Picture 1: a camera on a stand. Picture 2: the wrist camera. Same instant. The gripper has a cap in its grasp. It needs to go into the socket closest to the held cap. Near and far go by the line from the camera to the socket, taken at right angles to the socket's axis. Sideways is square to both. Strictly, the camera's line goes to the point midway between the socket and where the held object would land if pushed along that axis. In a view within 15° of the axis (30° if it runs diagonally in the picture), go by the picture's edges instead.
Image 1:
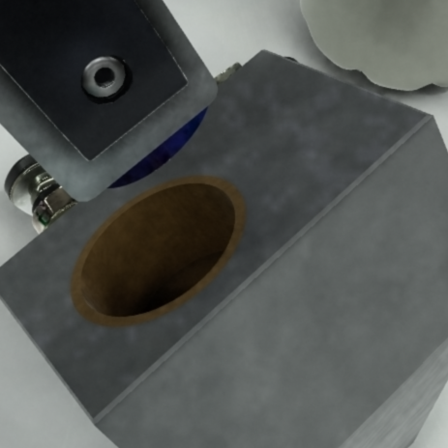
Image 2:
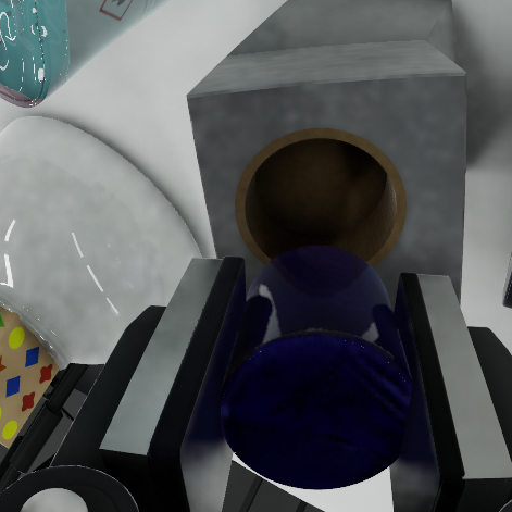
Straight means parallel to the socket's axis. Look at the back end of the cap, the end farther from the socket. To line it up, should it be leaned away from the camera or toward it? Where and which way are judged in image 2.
Away
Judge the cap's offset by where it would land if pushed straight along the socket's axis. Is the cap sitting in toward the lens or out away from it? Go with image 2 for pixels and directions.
out
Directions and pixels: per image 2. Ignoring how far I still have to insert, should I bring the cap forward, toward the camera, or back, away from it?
I should bring it forward.
